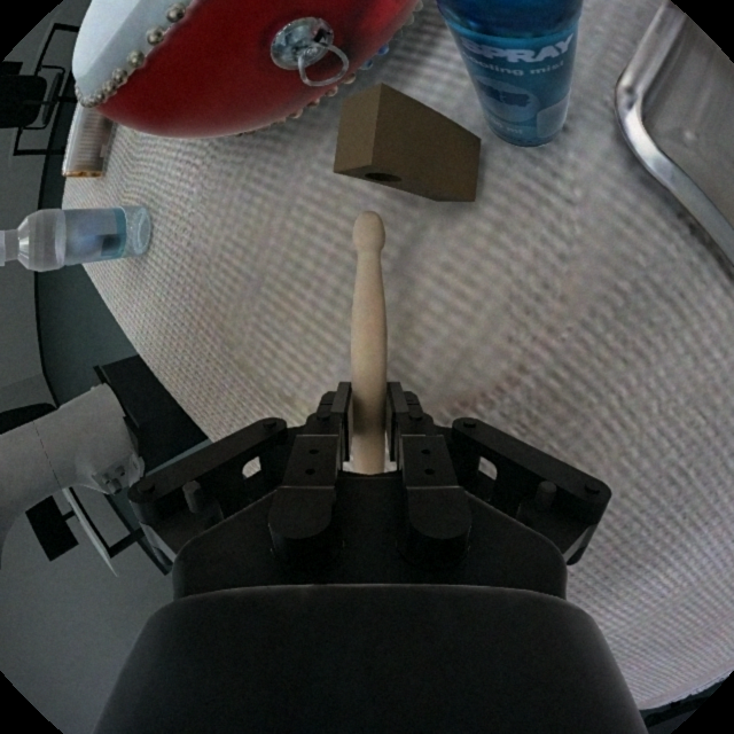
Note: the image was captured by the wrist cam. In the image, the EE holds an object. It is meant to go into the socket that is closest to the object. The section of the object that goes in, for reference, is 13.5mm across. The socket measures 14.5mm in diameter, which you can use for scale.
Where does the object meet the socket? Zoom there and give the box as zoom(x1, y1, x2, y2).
zoom(290, 120, 500, 330)
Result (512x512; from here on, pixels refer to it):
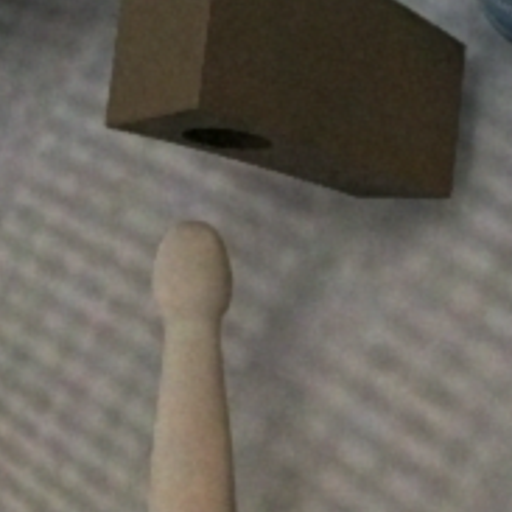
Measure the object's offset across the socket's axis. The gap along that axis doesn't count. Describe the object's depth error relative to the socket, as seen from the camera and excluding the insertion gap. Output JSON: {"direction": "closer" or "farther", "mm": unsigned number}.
{"direction": "farther", "mm": 8.2}
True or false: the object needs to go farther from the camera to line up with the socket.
False
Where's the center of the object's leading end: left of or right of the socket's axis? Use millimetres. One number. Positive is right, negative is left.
-4.1
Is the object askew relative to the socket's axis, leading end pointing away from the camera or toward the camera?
Away
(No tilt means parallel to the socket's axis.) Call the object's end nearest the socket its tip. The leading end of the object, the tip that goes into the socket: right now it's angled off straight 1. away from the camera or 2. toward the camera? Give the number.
1
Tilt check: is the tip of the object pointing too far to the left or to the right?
left
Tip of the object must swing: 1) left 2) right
2
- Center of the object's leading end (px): [192, 221]
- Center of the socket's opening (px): [227, 139]
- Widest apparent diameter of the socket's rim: 92 px
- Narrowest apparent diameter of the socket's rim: 19 px
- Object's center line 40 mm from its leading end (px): [193, 453]
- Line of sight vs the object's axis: 79.3 deg
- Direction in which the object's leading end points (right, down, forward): [0.00, -0.96, -0.28]
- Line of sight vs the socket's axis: 77.3 deg
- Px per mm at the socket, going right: 6.4
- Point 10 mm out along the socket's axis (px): [220, 198]
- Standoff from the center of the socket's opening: 13.3 mm
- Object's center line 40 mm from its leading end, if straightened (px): [166, 449]
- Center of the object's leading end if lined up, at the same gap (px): [217, 218]
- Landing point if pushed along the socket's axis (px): [201, 146]
